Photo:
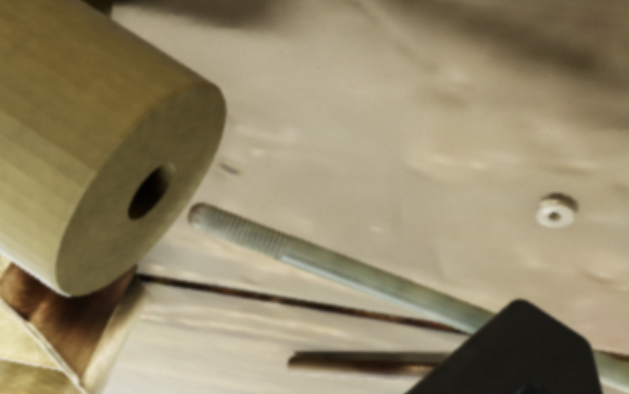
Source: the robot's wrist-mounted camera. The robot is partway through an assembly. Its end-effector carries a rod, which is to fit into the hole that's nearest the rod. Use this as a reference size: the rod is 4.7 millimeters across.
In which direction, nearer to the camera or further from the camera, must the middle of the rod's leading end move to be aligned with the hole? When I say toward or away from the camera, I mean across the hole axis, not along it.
Nearer
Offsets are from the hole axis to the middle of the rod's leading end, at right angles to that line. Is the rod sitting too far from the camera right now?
Yes
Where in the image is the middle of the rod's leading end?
[189, 212]
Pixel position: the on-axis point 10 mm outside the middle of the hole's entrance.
[206, 227]
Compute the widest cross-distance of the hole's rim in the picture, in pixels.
70
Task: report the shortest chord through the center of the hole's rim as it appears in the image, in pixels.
24
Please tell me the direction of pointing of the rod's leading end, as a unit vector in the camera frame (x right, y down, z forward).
[-0.92, -0.37, -0.10]
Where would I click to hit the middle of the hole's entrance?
[151, 191]
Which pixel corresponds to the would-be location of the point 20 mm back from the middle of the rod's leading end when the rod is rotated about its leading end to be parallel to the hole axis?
[295, 281]
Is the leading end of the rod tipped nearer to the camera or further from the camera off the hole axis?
Nearer
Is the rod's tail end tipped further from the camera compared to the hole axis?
Yes
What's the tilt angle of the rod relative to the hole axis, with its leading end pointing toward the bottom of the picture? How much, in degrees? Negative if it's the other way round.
12.4
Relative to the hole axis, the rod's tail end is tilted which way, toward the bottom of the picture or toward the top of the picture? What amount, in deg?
12.4° up
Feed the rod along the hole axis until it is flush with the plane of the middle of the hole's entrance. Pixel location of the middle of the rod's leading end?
[161, 193]
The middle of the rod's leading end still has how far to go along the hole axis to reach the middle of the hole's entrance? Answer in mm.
5.5 mm
